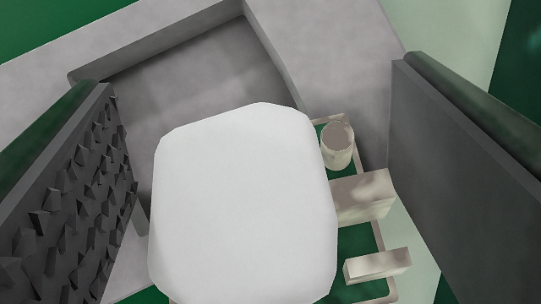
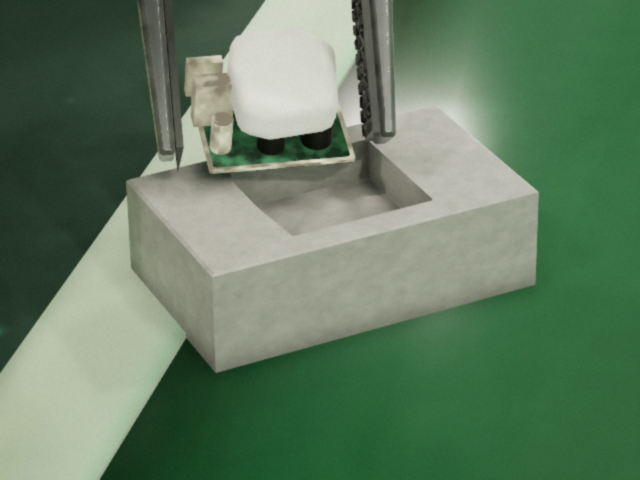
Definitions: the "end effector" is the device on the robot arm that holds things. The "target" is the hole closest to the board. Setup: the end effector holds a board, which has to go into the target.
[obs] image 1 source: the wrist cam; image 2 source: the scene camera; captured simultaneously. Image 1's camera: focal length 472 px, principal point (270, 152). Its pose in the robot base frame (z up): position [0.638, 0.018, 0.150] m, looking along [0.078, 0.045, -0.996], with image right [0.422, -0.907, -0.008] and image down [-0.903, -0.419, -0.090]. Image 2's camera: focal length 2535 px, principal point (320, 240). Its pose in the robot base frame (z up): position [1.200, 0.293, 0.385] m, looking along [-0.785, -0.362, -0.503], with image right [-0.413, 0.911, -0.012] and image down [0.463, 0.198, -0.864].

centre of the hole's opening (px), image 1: (194, 111)
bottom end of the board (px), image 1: (271, 222)
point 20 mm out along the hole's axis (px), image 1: (175, 90)
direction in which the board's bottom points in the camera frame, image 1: [0.10, 0.36, 0.93]
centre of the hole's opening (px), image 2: (328, 186)
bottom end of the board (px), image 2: (267, 122)
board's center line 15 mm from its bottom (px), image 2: (271, 83)
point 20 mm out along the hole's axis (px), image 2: (327, 122)
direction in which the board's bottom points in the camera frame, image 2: [-0.08, 0.69, 0.72]
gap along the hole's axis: 7.9 mm
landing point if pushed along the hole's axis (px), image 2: (267, 147)
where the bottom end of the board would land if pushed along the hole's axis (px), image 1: (271, 220)

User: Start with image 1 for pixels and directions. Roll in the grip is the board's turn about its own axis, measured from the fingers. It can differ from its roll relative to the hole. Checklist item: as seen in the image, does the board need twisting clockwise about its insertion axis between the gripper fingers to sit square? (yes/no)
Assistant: Yes

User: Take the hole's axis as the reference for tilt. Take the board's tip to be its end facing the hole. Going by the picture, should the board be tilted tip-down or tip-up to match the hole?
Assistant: tip-up

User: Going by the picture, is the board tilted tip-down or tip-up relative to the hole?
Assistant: tip-down

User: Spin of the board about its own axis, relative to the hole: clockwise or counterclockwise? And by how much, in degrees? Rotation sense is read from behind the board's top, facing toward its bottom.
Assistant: 14 deg clockwise

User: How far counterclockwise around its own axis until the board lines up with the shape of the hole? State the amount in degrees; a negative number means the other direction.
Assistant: 14

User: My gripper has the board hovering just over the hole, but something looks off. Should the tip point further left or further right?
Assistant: Further left.

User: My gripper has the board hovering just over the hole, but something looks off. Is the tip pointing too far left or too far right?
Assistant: Too far right.

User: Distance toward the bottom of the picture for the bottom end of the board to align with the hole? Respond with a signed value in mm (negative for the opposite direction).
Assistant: -23.6

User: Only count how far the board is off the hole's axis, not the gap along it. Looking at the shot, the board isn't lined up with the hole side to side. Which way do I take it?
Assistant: Left

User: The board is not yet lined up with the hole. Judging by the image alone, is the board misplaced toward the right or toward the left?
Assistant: Toward the right

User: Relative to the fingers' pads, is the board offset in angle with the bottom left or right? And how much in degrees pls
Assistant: 5 deg right

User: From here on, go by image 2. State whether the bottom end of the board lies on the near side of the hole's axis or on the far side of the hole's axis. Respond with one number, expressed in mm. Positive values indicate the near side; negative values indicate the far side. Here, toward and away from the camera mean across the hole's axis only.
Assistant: -23.7

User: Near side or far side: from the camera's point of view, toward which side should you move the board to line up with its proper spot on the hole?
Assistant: Near side
